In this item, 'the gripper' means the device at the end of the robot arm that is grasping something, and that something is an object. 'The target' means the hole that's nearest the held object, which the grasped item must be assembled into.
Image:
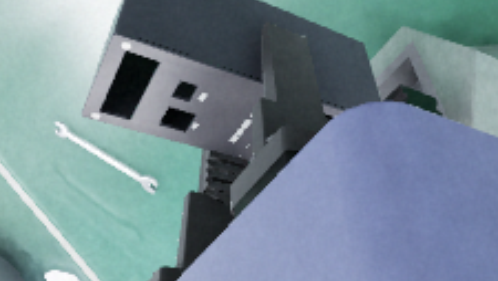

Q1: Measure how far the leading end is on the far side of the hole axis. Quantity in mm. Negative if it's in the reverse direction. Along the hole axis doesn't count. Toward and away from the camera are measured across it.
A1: -2
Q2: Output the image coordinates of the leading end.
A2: (347, 111)
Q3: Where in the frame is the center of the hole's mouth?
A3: (391, 124)
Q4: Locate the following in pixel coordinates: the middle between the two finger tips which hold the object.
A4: (252, 79)
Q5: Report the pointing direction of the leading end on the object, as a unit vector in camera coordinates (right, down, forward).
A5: [0.88, 0.32, 0.35]
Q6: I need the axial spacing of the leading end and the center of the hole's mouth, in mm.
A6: 25 mm
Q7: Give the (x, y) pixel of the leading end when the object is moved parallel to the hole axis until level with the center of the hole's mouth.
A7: (394, 128)
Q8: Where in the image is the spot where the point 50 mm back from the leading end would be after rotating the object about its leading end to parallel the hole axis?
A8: (236, 73)
